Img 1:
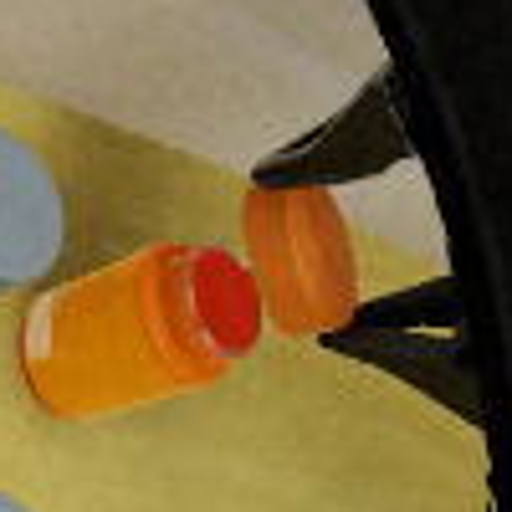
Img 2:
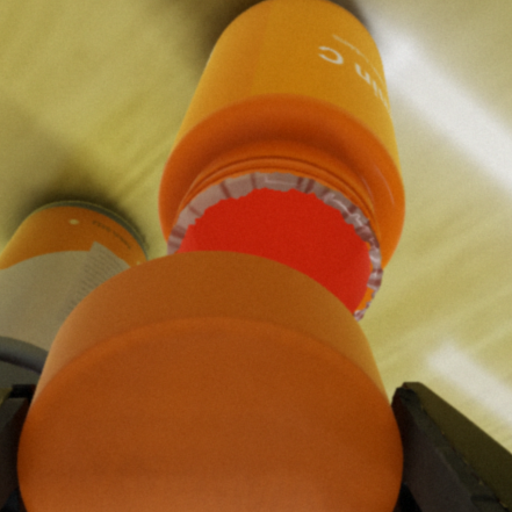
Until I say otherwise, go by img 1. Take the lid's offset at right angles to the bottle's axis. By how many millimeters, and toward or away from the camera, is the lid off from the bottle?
3.5 mm toward the camera.

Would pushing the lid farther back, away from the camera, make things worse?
No

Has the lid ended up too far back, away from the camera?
No

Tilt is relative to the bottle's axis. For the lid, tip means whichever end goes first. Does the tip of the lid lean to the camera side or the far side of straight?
It leans to the camera side, by 11.3°.

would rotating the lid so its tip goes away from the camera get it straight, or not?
yes

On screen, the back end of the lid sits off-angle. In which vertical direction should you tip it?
Up

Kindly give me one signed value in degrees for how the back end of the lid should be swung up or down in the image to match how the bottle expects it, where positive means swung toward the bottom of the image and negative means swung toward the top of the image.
-5.1°

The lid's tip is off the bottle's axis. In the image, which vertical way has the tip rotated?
Up

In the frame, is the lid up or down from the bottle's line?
It's up from the line in the frame.

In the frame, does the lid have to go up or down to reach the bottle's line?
It has to go down in the frame.

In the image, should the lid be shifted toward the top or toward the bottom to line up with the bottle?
Toward the bottom
